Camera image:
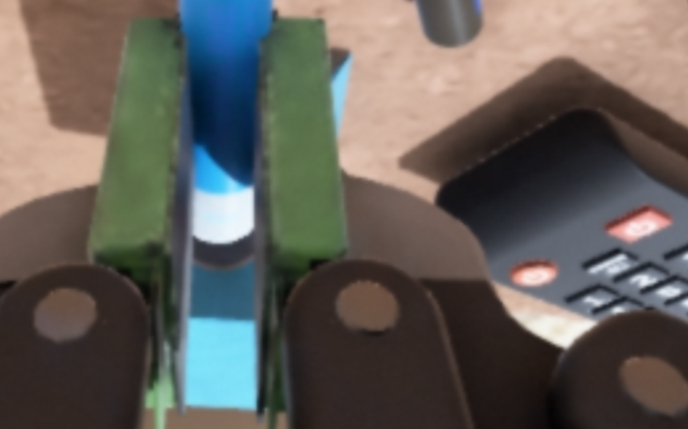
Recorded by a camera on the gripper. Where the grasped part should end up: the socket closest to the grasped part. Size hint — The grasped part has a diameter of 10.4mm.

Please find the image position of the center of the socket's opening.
[221, 224]
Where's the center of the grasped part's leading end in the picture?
[219, 215]
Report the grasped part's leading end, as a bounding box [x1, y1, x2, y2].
[180, 188, 258, 245]
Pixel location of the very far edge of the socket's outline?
[220, 185]
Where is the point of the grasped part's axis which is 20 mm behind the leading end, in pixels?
[223, 99]
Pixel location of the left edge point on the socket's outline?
[176, 225]
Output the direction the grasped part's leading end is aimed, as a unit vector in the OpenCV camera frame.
[-0.05, 0.82, 0.57]
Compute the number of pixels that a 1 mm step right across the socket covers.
6.3
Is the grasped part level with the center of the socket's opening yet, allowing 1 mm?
no
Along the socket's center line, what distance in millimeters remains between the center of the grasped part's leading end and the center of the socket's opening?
18.7 mm
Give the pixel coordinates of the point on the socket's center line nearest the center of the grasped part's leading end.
[220, 158]
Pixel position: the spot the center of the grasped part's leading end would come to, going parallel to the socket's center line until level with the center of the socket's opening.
[220, 278]
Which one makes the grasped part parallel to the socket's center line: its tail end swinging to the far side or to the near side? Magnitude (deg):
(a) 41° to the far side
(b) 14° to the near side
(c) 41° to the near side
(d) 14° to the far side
b
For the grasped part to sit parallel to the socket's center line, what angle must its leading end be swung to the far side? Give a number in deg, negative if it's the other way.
14
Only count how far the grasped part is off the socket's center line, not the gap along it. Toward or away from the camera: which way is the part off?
Toward the camera
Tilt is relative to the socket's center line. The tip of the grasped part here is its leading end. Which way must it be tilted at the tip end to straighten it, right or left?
right
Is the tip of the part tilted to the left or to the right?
The tip is tilted to the left.
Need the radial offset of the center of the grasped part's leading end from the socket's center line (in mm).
9.1
